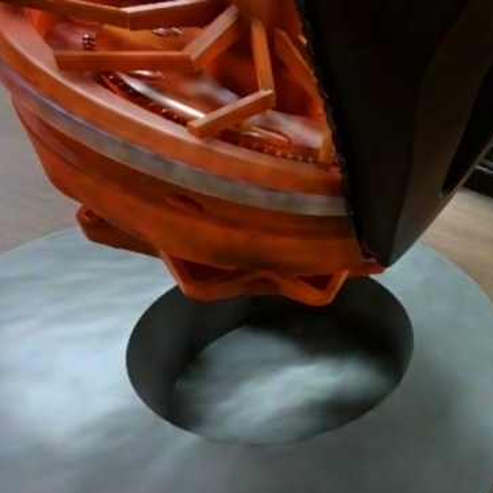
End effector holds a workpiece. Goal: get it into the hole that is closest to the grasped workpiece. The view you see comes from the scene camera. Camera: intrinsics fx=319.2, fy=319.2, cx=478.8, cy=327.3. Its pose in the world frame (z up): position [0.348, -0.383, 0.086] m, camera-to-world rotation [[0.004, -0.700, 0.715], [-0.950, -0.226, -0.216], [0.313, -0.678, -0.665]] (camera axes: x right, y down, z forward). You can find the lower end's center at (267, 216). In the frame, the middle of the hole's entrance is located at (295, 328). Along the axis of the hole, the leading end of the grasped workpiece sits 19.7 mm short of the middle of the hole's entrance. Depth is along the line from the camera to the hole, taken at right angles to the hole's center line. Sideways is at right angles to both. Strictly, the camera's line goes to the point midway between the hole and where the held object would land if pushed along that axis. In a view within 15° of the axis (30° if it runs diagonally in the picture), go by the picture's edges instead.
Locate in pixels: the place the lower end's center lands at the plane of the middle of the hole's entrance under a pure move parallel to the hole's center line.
(277, 290)
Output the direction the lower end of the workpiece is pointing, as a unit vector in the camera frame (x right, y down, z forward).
[-0.45, 0.61, 0.66]
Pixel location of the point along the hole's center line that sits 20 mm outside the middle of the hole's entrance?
(287, 254)
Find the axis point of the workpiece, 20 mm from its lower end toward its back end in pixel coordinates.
(268, 111)
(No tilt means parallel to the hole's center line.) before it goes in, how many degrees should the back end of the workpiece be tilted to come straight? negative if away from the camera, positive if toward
-6°
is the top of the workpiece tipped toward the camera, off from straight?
yes
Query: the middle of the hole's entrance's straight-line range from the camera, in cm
8.2 cm
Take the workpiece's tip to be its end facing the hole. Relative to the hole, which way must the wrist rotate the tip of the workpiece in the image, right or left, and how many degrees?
Right, 6 degrees
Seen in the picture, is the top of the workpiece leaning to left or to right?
right
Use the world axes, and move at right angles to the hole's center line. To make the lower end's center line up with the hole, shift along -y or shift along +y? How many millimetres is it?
8.0 mm -y
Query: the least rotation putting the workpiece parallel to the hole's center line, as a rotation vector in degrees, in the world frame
[-8, 3, 0]
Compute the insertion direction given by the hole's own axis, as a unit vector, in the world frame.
[0.00, 0.00, -1.00]
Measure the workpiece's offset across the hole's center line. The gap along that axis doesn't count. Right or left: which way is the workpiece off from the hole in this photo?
It's off to the left.
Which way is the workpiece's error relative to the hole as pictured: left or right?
Left
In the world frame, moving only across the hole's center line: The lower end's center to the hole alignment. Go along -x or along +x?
-x
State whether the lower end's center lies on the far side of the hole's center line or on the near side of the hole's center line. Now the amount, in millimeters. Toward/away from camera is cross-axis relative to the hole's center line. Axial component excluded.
13.0 mm to the far side
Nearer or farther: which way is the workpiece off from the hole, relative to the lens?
Farther
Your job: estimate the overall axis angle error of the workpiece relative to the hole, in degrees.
9
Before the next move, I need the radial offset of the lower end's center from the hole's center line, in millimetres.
13.3
